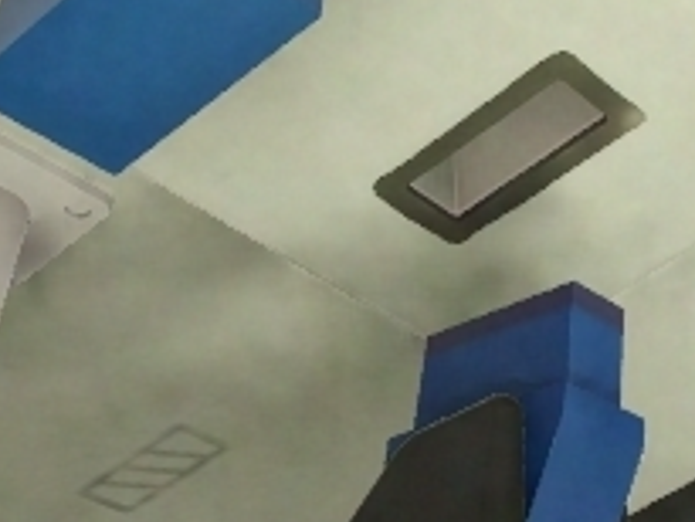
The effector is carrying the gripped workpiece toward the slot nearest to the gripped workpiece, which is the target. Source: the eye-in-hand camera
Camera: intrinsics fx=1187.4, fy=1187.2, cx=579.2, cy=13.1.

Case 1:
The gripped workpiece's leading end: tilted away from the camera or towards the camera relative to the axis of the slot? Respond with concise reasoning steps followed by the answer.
If it were straight, the gripped workpiece would be seen about 53° from end-on
It's seen about 65° from end-on
Its tail end leans 65 - 53 = 12° away from the camera, so its leading end points towards the camera
So: towards

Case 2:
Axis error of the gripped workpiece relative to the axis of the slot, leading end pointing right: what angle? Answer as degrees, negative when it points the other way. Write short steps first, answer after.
Leading end at (522, 323)
10 mm back along its center line: (512, 434)
If it were straight, that would be at (534, 422)
The difference has a component of 23.1 px left
At about 12.09 px/mm, that's 23.1 / 12.09 = 1.9 mm
Its tail end leans asin(1.9 / 10) = 11° that way, so its leading end points right
So: 11

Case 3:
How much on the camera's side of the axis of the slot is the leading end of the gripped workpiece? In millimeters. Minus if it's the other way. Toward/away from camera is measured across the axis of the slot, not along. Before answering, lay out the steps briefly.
Leading end at (522, 323), slot at (506, 154)
Gap along the axis ≈ 13.3 mm
Pushed straight in, it lands at (510, 211)
Its miss has a component of 57.6 px away from the camera
Scale that way ≈ 7.26 px/mm
Offset = 57.6 / 7.26 = 7.9 mm
So: -7.9

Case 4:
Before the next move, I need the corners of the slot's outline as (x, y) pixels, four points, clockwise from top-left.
(402, 188), (560, 76), (611, 119), (456, 224)

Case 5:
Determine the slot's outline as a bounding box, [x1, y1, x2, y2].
[402, 76, 611, 224]

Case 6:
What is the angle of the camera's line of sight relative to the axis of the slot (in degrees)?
45

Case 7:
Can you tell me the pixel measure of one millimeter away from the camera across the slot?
7.6

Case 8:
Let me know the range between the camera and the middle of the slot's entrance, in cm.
11.2 cm

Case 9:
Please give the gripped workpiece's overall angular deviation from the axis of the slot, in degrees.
16
